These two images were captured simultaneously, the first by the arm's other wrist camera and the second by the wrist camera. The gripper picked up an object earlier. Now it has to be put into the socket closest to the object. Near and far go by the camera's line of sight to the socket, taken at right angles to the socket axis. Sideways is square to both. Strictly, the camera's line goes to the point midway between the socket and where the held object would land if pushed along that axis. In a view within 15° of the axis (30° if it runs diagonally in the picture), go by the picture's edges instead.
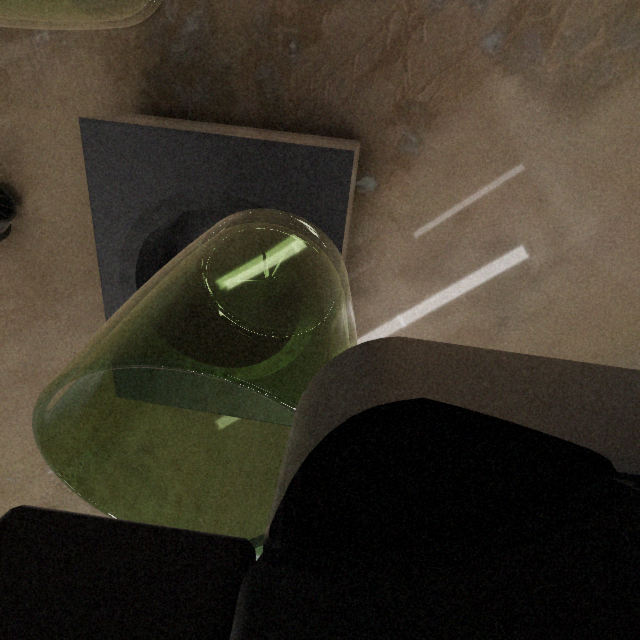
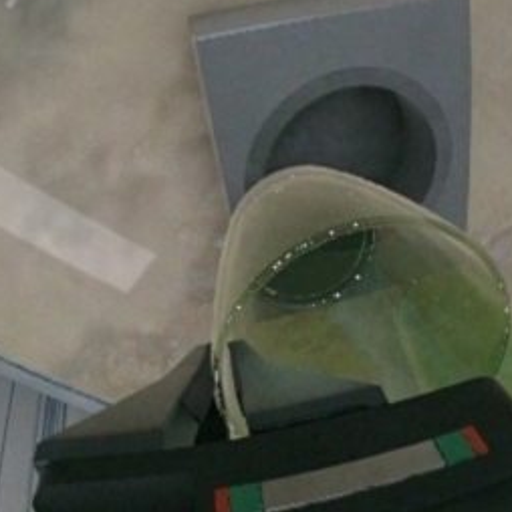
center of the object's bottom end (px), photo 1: (273, 278)
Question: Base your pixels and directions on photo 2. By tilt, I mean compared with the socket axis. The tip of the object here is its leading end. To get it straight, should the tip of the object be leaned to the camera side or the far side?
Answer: Lean it 11.8° to the camera side.
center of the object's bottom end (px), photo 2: (302, 238)
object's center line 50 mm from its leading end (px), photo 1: (239, 363)
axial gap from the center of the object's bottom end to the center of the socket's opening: 11.7 mm
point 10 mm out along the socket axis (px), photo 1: (209, 304)
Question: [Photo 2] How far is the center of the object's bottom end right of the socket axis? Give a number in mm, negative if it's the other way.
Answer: -31.9
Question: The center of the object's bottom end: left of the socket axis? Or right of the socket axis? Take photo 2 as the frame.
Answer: left
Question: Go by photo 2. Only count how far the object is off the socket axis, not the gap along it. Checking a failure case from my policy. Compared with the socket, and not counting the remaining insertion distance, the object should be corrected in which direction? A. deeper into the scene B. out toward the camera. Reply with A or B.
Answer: B
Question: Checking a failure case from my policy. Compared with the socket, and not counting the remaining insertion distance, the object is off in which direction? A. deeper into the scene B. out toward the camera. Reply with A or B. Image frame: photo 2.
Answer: A
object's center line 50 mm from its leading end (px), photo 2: (335, 294)
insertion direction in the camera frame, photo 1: [0.13, -0.44, 0.89]
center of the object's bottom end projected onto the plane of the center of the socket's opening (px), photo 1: (279, 268)
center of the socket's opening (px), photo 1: (217, 295)
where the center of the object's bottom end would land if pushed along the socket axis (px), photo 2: (295, 224)
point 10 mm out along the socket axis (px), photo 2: (362, 185)
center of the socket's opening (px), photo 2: (354, 174)
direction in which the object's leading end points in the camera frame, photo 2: [-0.17, -0.23, 0.96]
